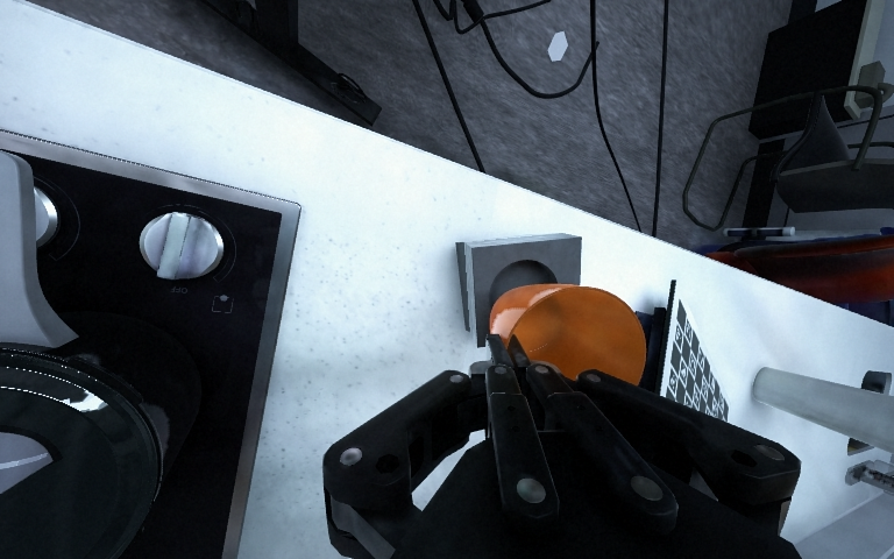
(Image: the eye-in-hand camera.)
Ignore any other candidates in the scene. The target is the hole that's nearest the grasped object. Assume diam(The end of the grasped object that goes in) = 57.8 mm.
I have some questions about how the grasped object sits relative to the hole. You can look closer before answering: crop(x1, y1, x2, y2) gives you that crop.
crop(470, 230, 690, 450)
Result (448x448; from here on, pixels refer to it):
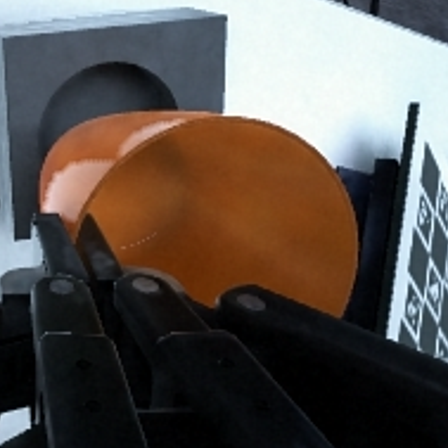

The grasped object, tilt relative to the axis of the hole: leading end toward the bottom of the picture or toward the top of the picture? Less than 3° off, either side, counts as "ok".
Down

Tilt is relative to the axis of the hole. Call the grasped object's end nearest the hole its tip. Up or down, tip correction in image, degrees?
Up 5°

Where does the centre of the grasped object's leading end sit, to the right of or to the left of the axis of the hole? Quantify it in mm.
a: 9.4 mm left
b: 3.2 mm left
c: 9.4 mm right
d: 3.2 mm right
a

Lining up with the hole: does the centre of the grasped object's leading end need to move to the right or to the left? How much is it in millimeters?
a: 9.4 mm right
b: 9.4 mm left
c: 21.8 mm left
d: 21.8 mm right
a

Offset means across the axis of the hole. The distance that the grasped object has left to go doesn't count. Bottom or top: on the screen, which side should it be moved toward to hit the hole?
top
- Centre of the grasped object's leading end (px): (102, 181)
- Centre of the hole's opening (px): (109, 134)
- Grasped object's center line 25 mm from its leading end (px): (129, 202)
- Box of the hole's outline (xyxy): [38, 62, 179, 202]
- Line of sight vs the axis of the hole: 27°
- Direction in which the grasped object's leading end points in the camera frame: [-0.12, -0.16, 0.98]
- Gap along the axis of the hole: 19.7 mm
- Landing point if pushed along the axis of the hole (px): (85, 163)
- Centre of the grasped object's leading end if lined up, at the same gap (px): (129, 149)
